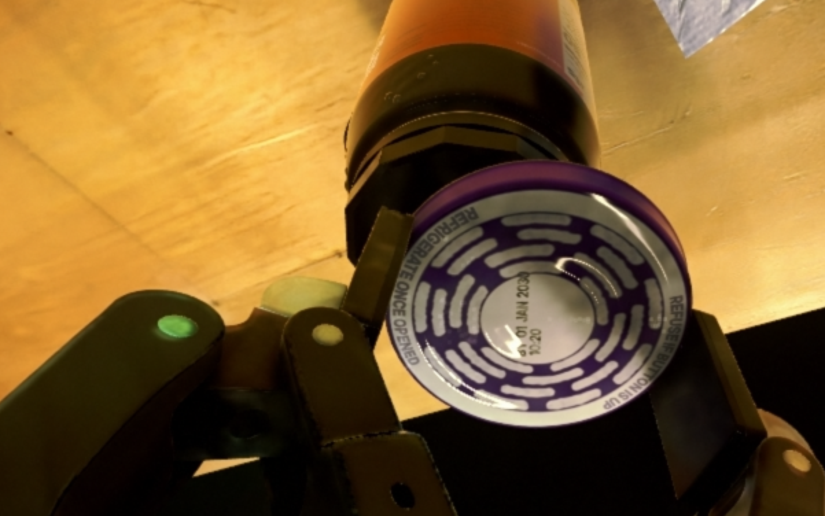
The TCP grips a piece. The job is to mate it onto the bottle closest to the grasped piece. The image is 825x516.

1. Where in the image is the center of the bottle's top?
(466, 248)

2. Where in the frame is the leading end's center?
(536, 298)

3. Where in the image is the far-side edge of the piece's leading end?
(528, 405)

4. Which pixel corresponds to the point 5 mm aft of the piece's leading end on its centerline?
(536, 311)

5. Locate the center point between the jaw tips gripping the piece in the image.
(537, 279)

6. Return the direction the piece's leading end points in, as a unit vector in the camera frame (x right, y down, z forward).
[0.01, -0.57, 0.82]

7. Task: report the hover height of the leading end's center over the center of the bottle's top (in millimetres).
17.1 mm

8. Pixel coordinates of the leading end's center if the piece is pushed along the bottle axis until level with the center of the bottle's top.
(534, 247)

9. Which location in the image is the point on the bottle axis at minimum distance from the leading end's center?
(462, 299)

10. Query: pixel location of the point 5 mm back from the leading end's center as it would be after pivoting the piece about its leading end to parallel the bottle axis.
(536, 315)

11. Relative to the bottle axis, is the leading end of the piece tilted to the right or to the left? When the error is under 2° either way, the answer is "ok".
ok

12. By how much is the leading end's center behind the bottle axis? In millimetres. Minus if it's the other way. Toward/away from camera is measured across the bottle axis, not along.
-1.1

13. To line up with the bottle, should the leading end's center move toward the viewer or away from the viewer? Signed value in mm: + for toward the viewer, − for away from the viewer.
-1.1

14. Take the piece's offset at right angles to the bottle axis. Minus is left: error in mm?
16.5 mm

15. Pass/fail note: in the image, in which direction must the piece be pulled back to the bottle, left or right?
Left

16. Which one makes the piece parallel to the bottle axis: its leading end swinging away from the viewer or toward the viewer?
toward

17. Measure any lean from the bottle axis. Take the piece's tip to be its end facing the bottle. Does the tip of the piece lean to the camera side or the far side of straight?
It leans to the far side, by 11°.
